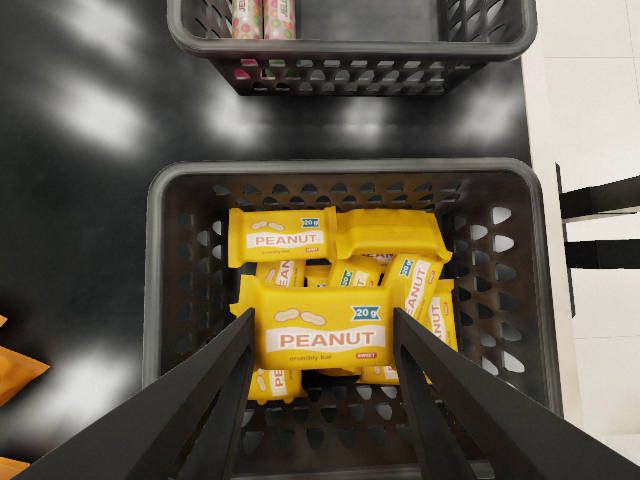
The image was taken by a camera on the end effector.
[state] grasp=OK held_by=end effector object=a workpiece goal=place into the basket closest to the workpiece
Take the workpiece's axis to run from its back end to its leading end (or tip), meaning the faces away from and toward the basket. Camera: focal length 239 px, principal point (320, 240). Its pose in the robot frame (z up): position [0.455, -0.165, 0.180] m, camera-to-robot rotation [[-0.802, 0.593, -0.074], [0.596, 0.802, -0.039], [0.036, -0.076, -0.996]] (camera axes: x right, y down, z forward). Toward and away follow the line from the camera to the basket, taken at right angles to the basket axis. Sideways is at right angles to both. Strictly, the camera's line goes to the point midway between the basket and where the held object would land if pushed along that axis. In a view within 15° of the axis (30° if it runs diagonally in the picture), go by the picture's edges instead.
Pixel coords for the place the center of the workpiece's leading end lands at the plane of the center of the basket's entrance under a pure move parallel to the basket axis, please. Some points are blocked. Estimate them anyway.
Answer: (323, 319)
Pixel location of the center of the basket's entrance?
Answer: (355, 315)
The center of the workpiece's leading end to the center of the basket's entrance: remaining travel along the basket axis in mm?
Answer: 3.7 mm
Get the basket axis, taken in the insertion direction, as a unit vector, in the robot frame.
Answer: [0.00, 0.00, -1.00]
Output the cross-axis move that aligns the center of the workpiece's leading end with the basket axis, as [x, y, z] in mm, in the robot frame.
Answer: [-13.3, 7.8, 0.0]
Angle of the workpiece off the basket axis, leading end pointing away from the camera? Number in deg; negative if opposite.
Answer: -6
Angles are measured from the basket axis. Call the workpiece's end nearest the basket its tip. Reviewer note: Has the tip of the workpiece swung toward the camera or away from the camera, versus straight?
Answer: The tip has swung 6° toward the camera.
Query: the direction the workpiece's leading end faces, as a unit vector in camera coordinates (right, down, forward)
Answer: [-0.05, -0.04, 1.00]
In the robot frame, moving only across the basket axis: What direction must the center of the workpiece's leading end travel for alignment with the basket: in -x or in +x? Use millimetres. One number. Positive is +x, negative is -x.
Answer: -13.3
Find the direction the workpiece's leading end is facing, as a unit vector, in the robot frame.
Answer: [-0.06, -0.10, -0.99]
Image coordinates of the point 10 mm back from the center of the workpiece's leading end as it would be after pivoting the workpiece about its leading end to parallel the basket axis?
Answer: (325, 327)
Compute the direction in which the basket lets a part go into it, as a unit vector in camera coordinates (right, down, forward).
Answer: [-0.04, 0.08, 1.00]
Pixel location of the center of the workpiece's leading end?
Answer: (323, 321)
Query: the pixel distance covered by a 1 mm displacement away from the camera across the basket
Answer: 2.1
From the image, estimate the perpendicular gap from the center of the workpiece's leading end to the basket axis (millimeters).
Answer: 15.5
